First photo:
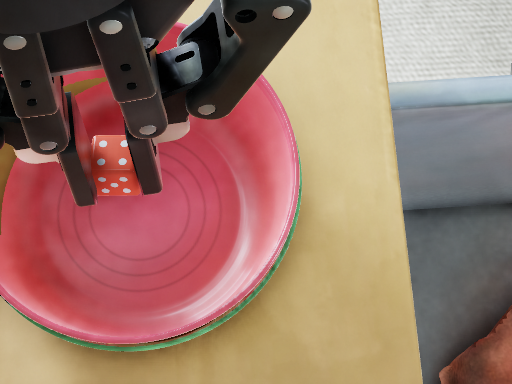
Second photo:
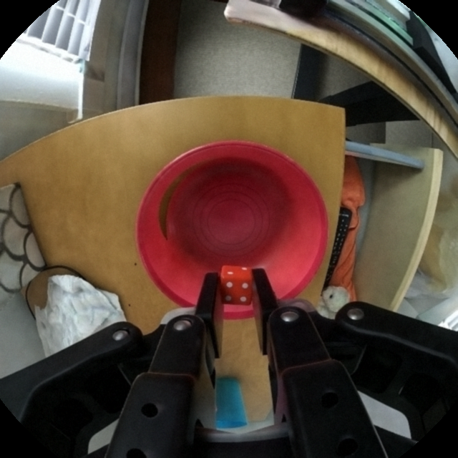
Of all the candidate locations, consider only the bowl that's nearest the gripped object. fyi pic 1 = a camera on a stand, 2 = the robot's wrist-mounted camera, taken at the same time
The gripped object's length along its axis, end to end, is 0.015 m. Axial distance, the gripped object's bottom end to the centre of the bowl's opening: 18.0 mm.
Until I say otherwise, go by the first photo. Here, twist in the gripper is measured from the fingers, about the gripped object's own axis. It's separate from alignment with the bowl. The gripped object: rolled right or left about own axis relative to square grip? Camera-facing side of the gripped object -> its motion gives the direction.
Left

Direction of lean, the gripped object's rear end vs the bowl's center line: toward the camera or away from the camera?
Away

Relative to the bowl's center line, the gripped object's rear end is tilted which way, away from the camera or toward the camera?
Away

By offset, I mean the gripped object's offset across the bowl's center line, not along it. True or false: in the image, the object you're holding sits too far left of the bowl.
True

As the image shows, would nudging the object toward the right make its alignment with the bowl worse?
No

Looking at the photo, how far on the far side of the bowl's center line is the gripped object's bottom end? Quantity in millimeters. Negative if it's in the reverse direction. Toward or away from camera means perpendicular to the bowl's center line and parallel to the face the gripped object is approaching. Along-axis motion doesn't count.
-7.8

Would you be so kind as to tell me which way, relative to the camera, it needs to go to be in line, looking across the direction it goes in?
Away from the camera

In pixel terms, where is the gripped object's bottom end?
(120, 177)

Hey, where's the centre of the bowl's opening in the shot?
(126, 172)

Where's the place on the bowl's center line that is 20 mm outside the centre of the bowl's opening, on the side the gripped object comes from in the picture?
(120, 152)

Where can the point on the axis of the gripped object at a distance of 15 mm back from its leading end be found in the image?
(113, 153)

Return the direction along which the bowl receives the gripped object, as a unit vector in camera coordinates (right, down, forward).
[0.02, 0.32, 0.95]

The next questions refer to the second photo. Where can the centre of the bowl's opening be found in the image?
(234, 249)

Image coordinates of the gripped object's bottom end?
(235, 278)

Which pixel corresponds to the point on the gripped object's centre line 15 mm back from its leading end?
(236, 291)

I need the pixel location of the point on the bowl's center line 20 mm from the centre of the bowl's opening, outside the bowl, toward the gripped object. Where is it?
(237, 267)

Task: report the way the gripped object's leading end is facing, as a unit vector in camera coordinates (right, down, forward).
[0.01, -0.15, 0.99]

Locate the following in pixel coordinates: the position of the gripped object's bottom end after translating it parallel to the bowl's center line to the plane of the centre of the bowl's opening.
(234, 261)

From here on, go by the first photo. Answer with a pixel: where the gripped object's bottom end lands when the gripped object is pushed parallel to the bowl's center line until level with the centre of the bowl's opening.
(126, 195)
